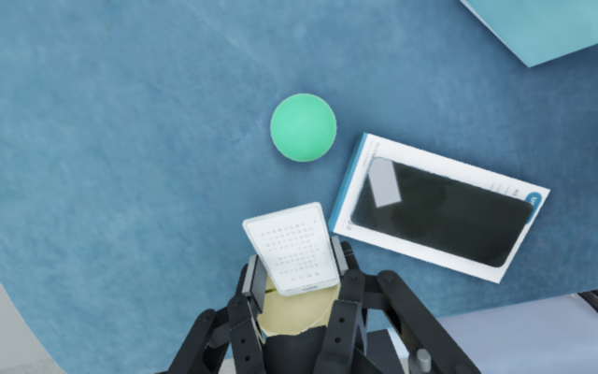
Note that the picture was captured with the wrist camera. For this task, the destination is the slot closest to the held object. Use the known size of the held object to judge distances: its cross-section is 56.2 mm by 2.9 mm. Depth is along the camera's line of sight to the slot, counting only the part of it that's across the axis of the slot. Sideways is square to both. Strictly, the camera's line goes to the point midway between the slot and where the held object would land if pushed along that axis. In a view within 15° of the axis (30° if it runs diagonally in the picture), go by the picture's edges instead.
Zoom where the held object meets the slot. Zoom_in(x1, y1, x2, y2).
zoom_in(210, 140, 410, 340)
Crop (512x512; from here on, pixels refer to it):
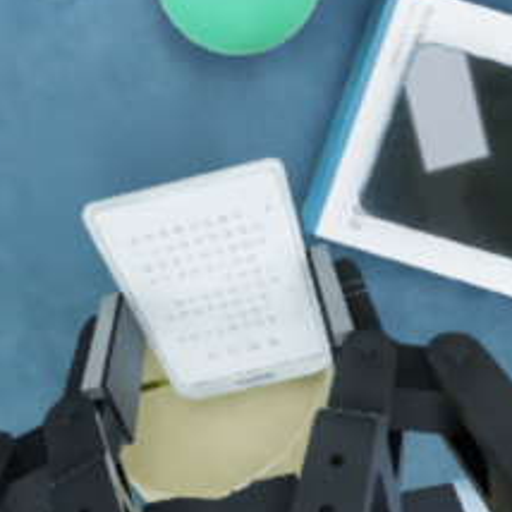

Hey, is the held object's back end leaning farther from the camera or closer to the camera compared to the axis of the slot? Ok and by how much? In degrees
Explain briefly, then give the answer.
Leading end at (257, 383)
50 mm back along its center line: (221, 292)
If it were straight, that would be at (210, 291)
The difference has a component of 6.1 px closer to the camera
At about 2.36 px/mm, that's 6.1 / 2.36 = 2.6 mm
Its back end leans asin(2.6 / 50) = 3° that way, so its leading end points farther from the camera
So: Closer, 3°

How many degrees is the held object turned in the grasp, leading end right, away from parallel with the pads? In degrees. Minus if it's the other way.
0

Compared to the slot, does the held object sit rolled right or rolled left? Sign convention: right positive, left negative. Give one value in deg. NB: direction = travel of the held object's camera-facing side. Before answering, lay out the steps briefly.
Across its leading end, its midline runs from (194, 397) to (320, 369)
Matched to the slot, that would run from (194, 396) to (321, 369)
So it's rolled about 1° right
So: 1

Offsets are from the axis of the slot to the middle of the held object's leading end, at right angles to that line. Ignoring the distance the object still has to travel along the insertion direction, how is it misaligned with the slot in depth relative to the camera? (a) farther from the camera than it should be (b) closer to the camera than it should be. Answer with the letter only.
b

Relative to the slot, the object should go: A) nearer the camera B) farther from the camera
B

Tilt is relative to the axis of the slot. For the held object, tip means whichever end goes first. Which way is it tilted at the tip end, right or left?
left

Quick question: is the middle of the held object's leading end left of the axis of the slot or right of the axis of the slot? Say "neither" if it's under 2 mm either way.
Right

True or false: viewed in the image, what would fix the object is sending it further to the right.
False
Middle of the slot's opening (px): (209, 370)
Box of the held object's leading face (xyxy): [194, 365, 321, 401]
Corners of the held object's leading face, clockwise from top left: (194, 393), (320, 365), (321, 372), (194, 401)
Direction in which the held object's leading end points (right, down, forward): [0.25, 0.81, 0.54]
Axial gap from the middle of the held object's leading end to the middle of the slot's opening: 2.3 mm
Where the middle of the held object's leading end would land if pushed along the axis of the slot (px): (259, 387)
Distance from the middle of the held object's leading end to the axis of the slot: 21.8 mm
